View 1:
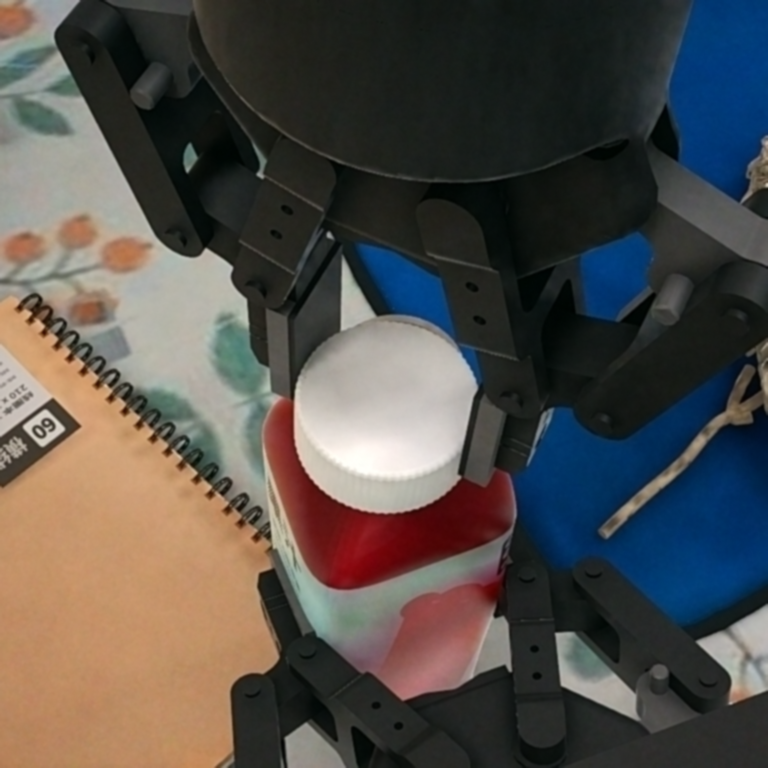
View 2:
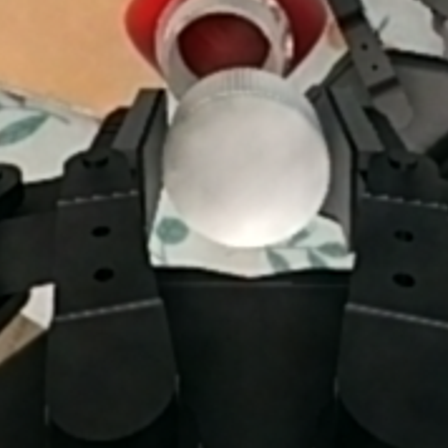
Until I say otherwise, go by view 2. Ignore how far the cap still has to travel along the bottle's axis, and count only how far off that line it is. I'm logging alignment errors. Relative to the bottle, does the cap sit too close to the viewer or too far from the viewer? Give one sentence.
It sits too far from the viewer.
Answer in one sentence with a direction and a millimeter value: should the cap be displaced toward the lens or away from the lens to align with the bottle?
It should be displaced 19 mm toward the lens.
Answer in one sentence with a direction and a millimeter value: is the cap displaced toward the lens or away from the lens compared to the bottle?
It is displaced 19 mm away from the lens.
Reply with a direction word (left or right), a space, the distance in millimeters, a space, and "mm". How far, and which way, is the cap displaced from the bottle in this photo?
right 6 mm
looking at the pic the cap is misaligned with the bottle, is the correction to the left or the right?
to the left
